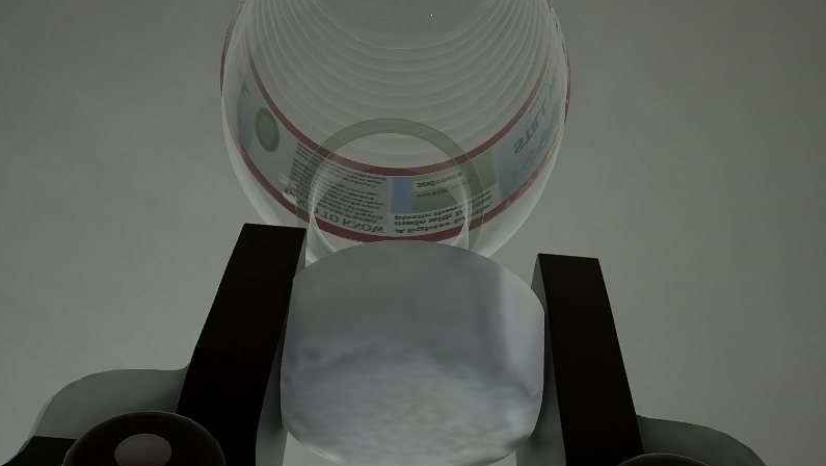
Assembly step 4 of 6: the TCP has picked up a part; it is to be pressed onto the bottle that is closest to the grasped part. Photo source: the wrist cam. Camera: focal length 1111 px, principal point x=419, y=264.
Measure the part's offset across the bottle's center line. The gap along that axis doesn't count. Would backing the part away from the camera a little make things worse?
No
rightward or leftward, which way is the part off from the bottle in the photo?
rightward
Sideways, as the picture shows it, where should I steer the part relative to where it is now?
Further left
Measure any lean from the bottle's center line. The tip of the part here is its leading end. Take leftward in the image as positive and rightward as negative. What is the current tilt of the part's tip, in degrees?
-2°
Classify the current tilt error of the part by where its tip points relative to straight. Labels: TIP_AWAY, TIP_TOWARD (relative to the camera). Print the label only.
TIP_TOWARD
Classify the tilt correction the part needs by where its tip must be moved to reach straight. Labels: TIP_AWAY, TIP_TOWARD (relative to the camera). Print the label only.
TIP_AWAY
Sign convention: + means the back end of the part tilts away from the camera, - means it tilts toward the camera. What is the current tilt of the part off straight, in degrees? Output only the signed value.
+22
